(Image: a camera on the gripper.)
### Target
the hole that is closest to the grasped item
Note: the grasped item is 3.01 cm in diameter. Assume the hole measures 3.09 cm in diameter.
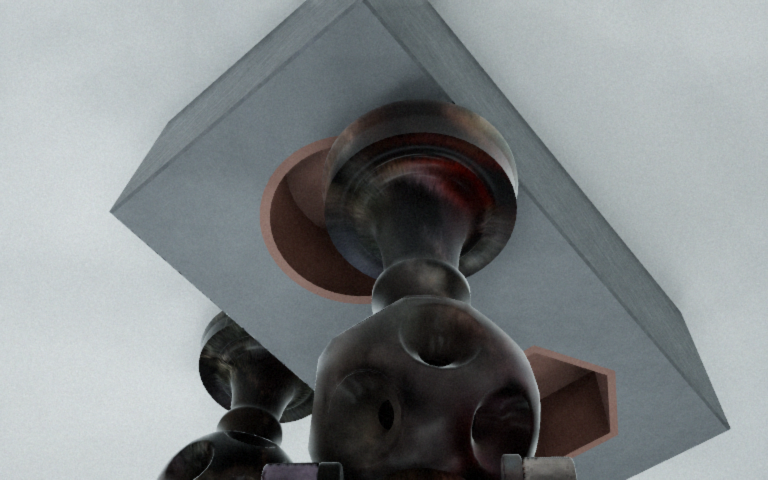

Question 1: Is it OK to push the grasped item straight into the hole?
No. Tilt the grasped item's rear end 2 degrees left and 6 degrees closer to the camera, pivoting on its leading end. Shift the grasped item 9.6 mm left and 14.6 mm farther from the camera. Then push it straight in.
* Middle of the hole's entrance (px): (357, 224)
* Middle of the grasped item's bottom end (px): (419, 182)
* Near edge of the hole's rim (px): (362, 145)
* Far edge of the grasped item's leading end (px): (410, 256)
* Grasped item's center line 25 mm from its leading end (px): (422, 287)
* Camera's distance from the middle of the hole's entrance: 14.5 cm
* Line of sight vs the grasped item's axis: 34 degrees
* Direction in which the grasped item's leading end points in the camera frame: [0.02, -0.62, 0.79]
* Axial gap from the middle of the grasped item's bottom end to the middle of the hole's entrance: 9.6 mm
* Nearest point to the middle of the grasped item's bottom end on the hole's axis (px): (353, 254)
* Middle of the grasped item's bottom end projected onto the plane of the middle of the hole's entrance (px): (419, 155)
